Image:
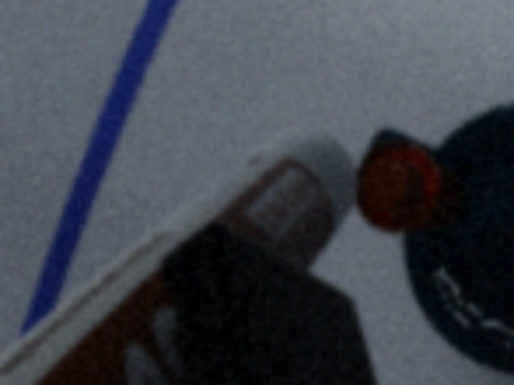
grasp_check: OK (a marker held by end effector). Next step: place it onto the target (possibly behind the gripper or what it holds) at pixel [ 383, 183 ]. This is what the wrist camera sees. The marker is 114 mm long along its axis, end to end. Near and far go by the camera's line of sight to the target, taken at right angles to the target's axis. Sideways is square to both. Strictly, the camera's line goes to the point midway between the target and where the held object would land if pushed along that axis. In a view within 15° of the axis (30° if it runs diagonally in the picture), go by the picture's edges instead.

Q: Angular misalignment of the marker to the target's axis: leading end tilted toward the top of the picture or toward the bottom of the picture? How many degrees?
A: 18° up
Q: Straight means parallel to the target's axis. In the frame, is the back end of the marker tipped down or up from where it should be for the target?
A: down
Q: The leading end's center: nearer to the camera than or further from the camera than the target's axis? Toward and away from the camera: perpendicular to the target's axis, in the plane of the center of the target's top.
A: further
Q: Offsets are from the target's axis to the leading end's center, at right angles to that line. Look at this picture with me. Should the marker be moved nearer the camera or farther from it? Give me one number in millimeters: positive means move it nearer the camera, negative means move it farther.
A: +1.2 mm
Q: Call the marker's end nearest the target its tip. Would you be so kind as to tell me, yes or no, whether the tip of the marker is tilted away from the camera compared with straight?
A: Yes
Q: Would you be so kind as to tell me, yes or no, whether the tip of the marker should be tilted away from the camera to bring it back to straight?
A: No
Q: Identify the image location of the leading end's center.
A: (304, 180)
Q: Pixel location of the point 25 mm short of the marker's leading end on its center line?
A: (257, 230)
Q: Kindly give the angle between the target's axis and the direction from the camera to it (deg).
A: 25
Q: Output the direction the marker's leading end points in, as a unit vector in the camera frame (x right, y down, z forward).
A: [0.26, -0.47, 0.84]
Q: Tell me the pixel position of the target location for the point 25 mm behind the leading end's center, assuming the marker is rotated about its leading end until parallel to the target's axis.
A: (212, 159)
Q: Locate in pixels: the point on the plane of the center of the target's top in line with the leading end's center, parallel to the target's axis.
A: (373, 198)
